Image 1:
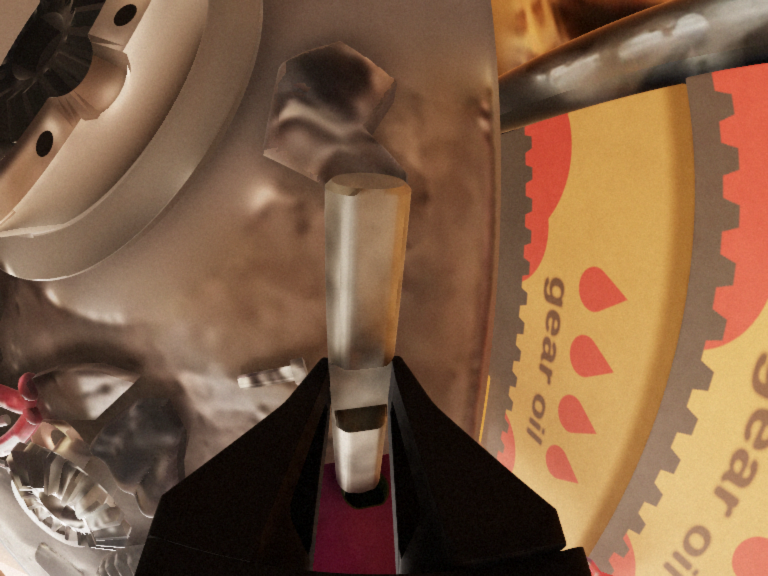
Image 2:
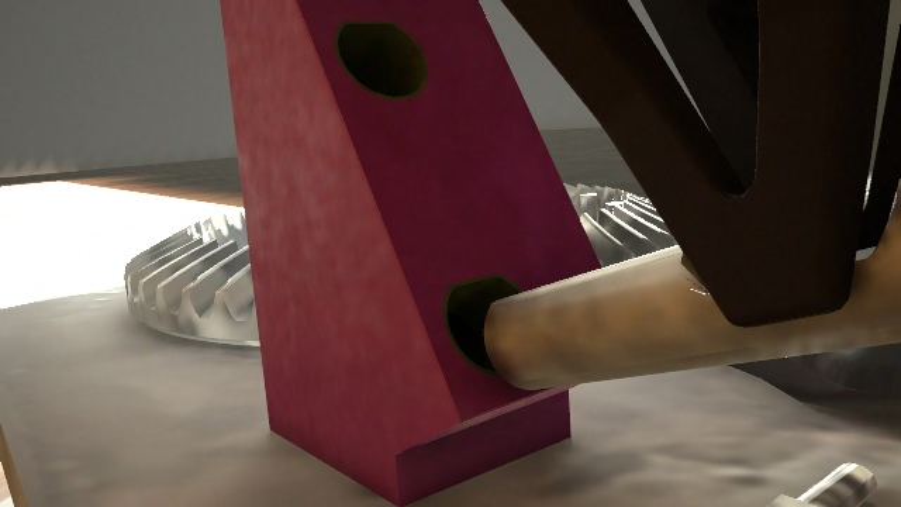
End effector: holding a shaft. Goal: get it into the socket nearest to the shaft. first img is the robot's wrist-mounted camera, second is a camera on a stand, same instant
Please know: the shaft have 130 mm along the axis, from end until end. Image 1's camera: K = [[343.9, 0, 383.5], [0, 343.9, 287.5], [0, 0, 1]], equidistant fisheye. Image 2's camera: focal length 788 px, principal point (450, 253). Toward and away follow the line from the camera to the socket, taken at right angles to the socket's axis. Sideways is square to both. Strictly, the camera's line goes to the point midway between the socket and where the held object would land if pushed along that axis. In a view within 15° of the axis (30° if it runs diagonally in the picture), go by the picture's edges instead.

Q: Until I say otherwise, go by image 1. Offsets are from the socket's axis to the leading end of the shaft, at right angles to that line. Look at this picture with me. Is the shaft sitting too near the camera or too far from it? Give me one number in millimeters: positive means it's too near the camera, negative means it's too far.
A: -4.7 mm

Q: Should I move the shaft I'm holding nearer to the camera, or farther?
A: I should move it nearer.

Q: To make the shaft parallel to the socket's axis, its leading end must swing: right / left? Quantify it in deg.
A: left, 1 degree

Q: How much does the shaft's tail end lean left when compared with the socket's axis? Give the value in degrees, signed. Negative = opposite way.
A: 1

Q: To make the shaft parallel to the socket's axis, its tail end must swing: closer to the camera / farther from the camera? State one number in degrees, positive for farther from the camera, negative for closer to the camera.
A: -11

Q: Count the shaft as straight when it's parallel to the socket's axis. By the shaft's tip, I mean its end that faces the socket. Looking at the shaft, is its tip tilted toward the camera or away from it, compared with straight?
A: toward

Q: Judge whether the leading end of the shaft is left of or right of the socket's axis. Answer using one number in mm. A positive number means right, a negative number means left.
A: -3.8

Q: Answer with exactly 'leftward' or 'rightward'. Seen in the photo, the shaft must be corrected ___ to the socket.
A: rightward

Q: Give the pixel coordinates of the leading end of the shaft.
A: (357, 477)

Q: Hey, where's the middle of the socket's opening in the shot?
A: (365, 489)

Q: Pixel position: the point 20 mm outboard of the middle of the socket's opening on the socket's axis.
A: (366, 477)

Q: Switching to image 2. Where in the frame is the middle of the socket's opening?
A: (492, 321)

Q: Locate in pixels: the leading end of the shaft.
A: (522, 338)

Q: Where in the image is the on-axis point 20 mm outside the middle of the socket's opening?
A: (551, 283)

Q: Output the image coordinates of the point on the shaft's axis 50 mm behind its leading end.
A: (730, 292)

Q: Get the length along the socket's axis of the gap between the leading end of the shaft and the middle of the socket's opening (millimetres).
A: 3.5 mm

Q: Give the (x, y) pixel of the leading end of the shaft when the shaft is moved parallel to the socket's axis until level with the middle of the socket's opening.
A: (512, 344)

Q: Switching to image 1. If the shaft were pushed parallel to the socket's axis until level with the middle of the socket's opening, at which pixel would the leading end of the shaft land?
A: (357, 479)

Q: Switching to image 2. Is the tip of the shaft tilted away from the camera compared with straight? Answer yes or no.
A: yes

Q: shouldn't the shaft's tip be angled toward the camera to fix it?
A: yes
